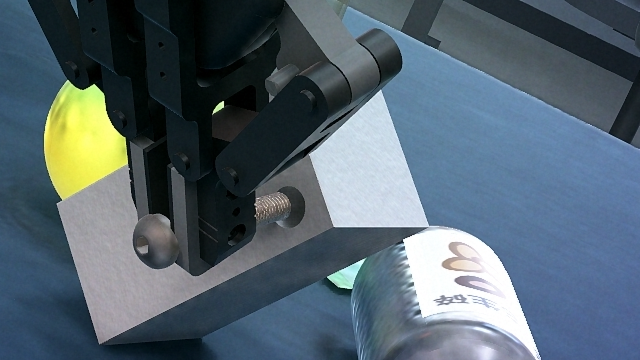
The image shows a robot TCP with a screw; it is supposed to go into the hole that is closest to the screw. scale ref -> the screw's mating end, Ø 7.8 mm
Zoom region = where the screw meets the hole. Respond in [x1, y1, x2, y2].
[250, 170, 350, 270]
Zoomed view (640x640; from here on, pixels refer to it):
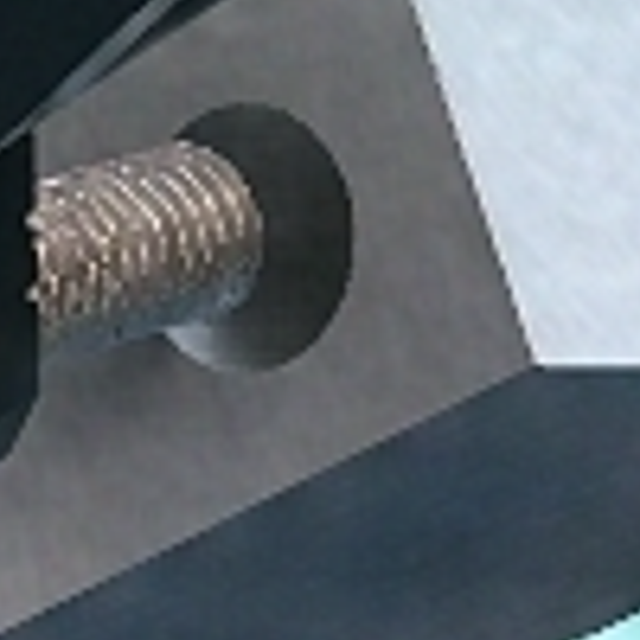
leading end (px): [210, 224]
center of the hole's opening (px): [244, 238]
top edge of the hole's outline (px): [246, 102]
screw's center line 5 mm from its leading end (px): [133, 246]
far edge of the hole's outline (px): [135, 237]
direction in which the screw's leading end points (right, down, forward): [0.66, -0.19, 0.72]
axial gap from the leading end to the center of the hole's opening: 2.0 mm
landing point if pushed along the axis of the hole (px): [237, 224]

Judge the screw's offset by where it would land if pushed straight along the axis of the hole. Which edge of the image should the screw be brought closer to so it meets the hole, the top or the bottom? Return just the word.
bottom

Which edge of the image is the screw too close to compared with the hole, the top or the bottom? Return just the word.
top

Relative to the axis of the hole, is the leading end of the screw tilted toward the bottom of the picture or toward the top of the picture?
up

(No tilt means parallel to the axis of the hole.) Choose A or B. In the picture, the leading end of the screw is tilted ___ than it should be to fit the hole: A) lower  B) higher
B

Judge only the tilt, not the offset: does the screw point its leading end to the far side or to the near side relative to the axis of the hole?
near side

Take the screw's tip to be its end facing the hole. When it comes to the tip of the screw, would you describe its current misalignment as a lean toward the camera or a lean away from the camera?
Toward
